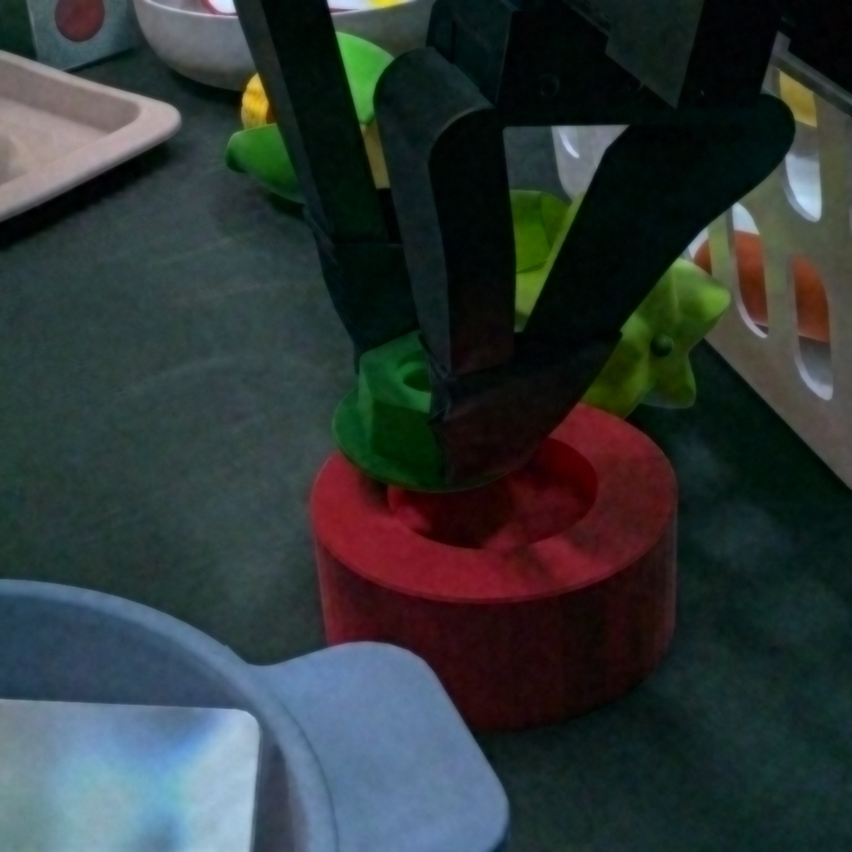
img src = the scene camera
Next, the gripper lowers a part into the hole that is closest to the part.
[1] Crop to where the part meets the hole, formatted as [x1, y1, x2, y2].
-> [190, 160, 670, 640]
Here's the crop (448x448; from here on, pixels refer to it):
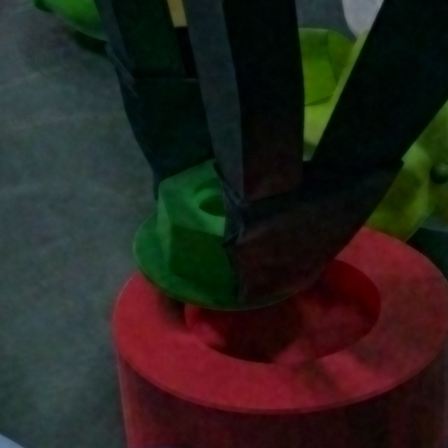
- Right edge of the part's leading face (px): (317, 257)
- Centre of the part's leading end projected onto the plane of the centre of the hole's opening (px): (227, 275)
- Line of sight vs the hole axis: 56°

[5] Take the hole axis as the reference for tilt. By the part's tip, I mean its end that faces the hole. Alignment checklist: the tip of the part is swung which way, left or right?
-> left

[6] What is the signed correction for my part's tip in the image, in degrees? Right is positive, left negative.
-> 6°
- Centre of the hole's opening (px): (282, 304)

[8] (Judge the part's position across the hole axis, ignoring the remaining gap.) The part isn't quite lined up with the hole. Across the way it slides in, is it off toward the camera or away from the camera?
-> away

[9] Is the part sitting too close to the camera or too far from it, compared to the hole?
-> Too far
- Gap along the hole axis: 5 mm
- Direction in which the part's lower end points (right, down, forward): [-0.05, 0.80, 0.59]
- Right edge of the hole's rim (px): (380, 298)

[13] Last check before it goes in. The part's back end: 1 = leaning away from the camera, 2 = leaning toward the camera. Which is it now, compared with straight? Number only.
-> 2

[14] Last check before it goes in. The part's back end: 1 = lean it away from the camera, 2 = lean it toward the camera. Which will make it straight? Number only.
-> 1
